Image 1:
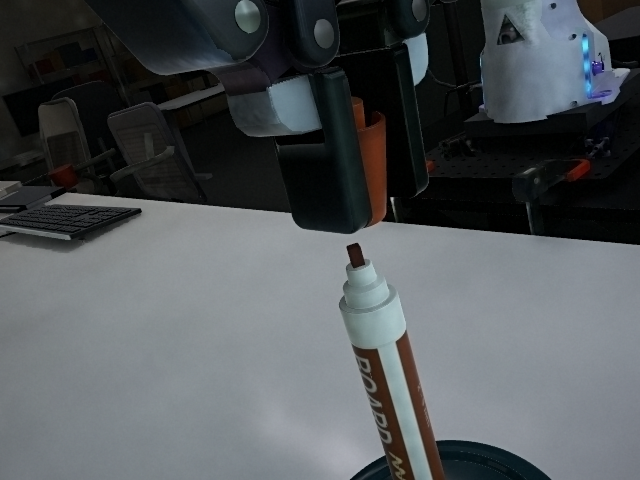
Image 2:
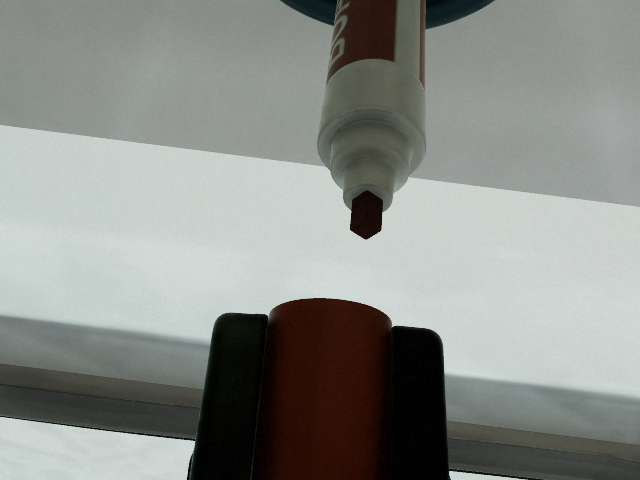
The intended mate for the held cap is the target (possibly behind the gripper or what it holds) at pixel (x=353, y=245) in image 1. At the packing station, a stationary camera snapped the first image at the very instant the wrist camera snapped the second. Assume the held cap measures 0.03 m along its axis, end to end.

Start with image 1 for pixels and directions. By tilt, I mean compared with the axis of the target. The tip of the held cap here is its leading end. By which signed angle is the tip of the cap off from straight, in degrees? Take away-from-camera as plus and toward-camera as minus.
+8°

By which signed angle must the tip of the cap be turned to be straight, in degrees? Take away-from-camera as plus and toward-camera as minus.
-8°

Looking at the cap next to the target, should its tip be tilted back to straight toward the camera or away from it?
Its tip should be tilted back toward the camera.

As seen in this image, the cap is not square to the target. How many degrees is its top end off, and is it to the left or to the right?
10 degrees, to the right

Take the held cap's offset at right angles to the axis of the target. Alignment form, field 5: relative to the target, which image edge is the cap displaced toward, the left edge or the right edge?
Right edge

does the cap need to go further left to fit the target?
yes

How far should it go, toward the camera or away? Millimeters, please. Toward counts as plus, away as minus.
-7.5 mm

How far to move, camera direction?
7.5 mm away from the camera.

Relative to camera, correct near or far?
Far
